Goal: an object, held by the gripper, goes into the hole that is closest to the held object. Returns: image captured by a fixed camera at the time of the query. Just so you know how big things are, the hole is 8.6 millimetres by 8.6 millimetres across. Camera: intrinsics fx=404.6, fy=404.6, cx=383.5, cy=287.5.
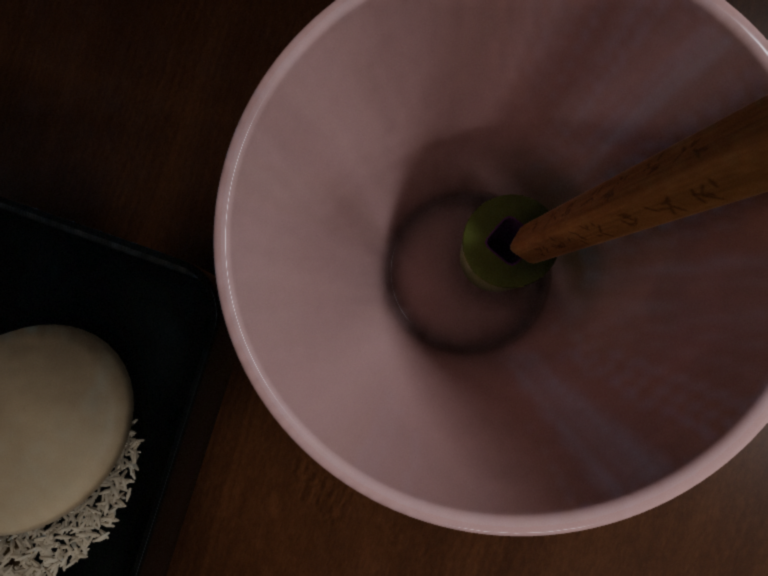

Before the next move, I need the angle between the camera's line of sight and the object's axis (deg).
27
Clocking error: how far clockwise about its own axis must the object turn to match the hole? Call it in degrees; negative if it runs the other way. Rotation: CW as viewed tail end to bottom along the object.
10
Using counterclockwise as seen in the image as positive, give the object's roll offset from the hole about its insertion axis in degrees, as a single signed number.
10
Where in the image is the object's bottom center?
[527, 244]
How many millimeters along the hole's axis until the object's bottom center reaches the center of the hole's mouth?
Can't tell exactly when looking along the axis: probably 0 to 8 mm. A look from the side would settle it.
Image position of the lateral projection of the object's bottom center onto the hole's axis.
[514, 237]
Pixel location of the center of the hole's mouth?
[510, 240]
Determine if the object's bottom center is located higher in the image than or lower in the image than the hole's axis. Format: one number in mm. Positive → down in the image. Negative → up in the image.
1.8
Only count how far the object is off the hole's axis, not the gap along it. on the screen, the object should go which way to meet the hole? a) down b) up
b
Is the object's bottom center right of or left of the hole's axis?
right
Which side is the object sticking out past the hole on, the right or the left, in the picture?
right
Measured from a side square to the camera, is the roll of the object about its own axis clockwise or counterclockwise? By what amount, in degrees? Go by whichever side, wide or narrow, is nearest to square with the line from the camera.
35 deg counterclockwise
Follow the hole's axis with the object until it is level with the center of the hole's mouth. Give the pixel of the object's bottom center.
[523, 248]
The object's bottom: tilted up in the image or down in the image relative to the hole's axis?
down
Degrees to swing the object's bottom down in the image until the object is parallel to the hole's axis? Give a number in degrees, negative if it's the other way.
-3
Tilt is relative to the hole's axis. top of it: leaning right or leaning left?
right
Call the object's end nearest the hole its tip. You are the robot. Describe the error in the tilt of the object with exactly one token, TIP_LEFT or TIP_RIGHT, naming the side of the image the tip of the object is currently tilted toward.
TIP_LEFT
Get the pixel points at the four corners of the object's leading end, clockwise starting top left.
[521, 223], [548, 240], [533, 266], [506, 249]
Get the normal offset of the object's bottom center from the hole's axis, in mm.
3.3
